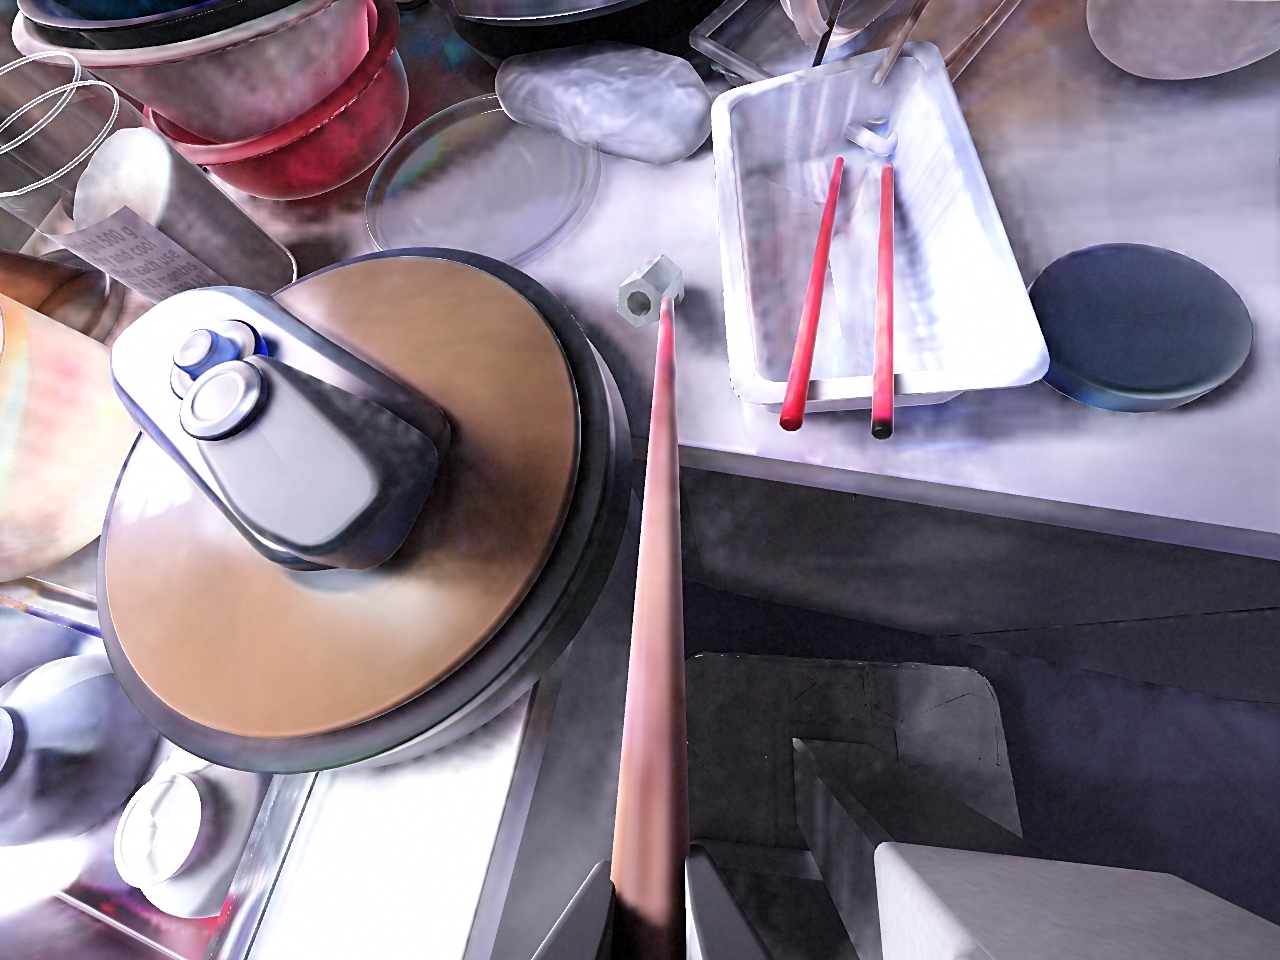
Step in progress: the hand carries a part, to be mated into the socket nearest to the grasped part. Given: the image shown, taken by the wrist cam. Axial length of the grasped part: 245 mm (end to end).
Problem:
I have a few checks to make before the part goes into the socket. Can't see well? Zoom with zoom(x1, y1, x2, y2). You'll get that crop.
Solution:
zoom(580, 220, 730, 370)
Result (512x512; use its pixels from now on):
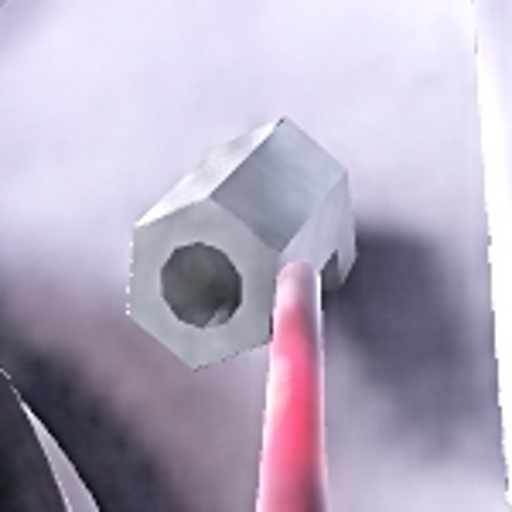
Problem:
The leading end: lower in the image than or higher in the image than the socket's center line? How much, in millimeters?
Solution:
higher, 3 mm
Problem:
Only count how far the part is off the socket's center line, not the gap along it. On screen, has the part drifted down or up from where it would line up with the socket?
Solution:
Up
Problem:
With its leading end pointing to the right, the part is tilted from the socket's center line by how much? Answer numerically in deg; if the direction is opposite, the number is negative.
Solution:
-12
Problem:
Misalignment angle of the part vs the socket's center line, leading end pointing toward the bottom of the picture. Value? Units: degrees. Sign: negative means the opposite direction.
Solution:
-1
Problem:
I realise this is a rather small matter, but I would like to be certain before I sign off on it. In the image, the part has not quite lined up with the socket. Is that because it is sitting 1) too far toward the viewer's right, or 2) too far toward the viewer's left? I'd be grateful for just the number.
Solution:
1
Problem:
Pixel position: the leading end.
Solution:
(298, 280)
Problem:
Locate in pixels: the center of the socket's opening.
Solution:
(201, 286)
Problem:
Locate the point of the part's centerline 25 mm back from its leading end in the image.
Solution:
(297, 343)
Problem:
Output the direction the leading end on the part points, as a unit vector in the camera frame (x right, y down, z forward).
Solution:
[0.05, -0.62, 0.78]
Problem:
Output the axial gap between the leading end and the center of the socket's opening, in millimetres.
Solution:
3 mm
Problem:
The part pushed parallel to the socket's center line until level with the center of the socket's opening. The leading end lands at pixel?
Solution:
(303, 274)
